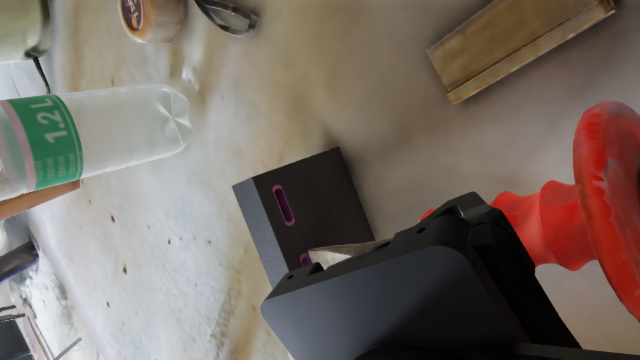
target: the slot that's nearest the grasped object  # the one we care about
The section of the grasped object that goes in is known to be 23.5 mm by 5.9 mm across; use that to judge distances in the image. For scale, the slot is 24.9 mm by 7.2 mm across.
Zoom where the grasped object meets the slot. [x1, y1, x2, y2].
[290, 210, 390, 310]
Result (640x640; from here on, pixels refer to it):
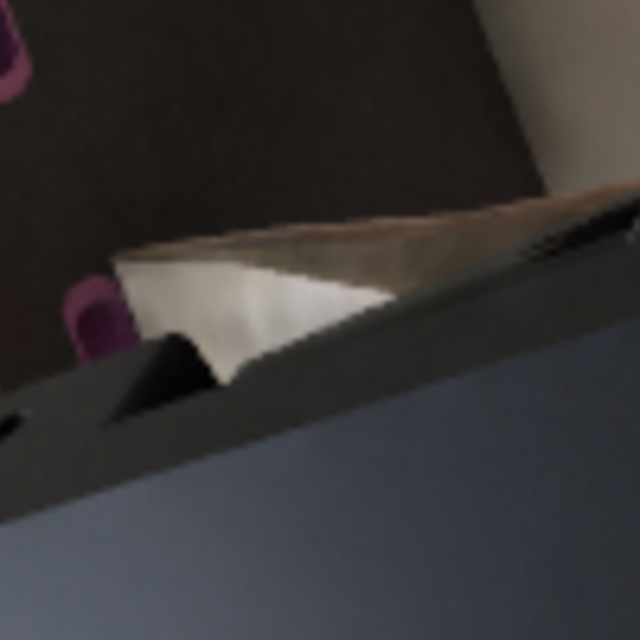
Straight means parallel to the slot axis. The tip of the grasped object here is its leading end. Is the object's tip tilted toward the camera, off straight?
No.
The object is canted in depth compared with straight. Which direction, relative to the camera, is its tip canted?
Away from the camera
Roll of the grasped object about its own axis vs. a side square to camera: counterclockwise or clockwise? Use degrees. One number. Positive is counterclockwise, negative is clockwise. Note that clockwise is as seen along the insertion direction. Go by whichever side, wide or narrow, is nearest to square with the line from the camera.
17
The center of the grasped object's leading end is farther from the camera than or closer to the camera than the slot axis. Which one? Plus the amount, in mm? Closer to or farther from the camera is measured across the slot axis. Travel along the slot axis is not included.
0.5 mm closer
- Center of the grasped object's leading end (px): (153, 356)
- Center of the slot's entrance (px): (133, 407)
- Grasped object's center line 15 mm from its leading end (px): (235, 344)
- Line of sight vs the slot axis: 41°
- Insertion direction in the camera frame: [-0.67, 0.24, 0.70]
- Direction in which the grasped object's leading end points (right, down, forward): [-0.58, 0.25, 0.78]
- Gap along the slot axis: 4.9 mm
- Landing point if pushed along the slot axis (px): (124, 361)
